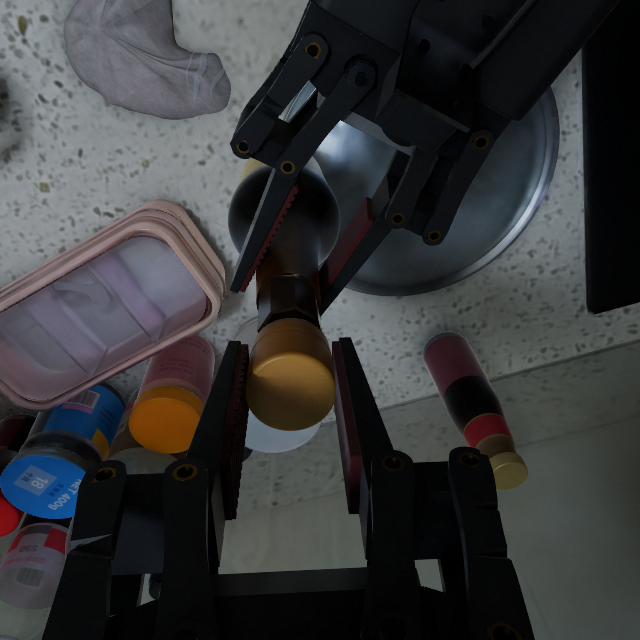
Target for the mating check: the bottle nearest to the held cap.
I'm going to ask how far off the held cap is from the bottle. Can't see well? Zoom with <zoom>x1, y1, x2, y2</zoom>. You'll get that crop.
<zoom>210, 290, 360, 440</zoom>
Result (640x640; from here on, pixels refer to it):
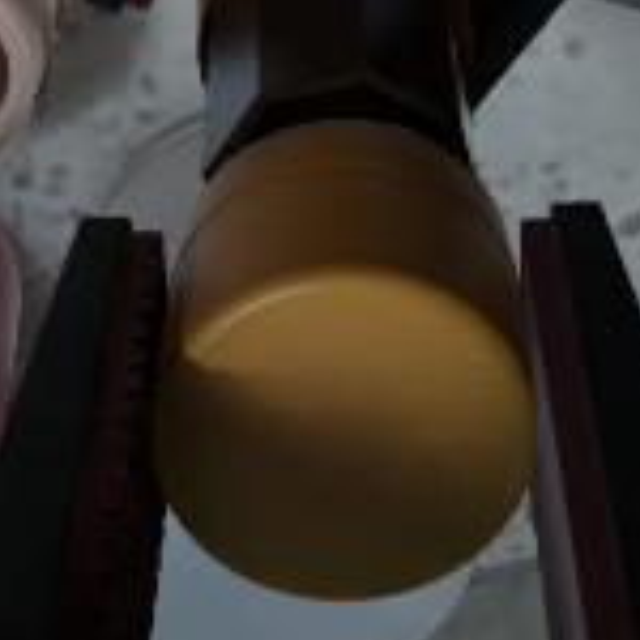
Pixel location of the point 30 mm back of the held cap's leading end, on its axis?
(345, 432)
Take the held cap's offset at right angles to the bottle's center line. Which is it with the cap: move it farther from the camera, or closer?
Move it closer to the camera, 4.1 mm.
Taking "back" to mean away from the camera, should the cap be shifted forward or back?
forward
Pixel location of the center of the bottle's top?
(343, 194)
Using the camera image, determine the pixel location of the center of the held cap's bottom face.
(344, 269)
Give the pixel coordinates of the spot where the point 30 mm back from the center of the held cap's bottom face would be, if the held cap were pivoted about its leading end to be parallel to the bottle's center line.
(353, 464)
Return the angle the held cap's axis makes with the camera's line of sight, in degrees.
28°
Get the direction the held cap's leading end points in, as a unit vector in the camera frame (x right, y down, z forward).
[-0.05, -0.41, 0.91]
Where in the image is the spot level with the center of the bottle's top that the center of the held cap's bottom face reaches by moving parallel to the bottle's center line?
(342, 228)
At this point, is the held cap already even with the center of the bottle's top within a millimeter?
no
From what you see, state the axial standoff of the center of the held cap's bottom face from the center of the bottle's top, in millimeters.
7.4 mm
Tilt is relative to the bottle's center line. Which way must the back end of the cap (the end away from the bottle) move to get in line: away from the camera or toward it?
Away from the camera
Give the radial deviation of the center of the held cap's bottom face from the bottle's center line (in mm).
4.1 mm
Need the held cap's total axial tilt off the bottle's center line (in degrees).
7°
